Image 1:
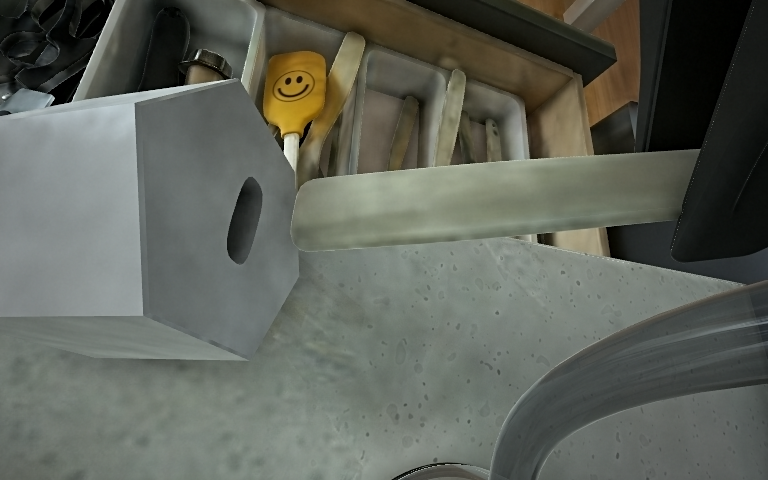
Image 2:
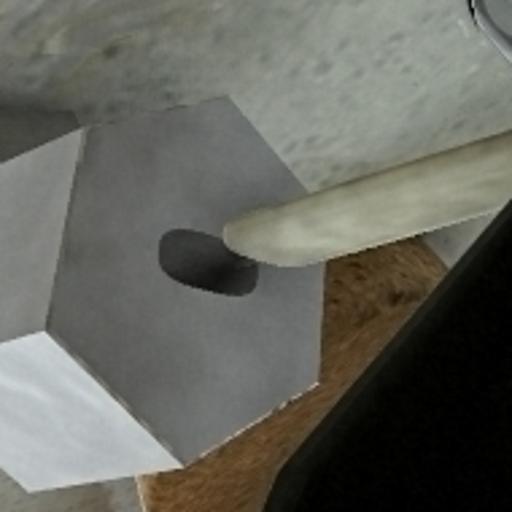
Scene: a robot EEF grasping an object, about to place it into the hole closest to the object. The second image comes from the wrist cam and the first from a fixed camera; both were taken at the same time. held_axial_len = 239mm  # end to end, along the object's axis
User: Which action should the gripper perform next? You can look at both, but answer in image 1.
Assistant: It's lined up and straight, so slide it straight in.
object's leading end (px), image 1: (297, 215)
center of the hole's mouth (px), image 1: (246, 218)
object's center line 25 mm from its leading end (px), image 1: (410, 205)
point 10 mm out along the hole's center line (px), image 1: (287, 216)
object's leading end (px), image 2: (257, 246)
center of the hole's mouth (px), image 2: (210, 263)
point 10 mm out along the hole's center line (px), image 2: (250, 250)
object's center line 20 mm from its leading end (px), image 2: (344, 219)
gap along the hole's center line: 12.0 mm
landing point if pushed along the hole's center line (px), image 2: (208, 261)
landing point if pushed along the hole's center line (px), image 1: (247, 218)
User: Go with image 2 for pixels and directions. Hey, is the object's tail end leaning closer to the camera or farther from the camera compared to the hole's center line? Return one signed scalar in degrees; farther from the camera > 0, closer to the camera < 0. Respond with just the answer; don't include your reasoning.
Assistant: -1
